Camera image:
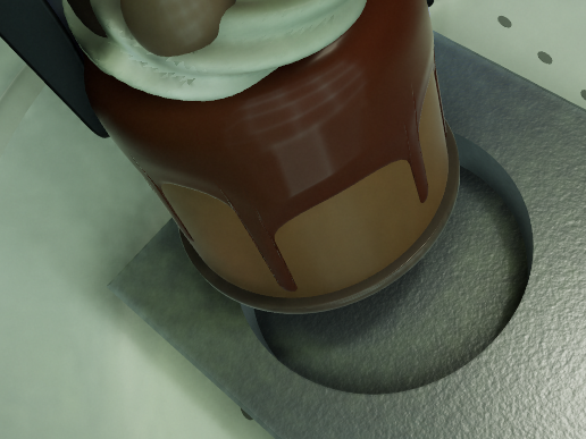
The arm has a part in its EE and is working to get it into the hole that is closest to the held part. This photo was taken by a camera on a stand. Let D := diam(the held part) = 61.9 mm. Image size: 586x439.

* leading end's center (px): (314, 186)
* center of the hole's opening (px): (376, 246)
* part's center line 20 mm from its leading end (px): (288, 121)
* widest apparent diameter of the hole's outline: 302 px
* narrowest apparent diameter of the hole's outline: 268 px
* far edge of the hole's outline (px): (333, 131)
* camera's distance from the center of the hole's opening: 13.1 cm
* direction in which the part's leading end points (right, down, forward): [0.19, 0.41, 0.89]
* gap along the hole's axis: 4 mm
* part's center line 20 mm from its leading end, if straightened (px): (290, 128)
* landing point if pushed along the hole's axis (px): (318, 195)
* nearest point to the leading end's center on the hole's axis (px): (374, 238)
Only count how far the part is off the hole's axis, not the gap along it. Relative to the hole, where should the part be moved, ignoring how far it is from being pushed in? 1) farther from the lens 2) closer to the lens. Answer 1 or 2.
2
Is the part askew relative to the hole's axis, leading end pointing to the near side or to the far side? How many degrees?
near side, 5.4°
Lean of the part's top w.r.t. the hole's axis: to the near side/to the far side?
far side
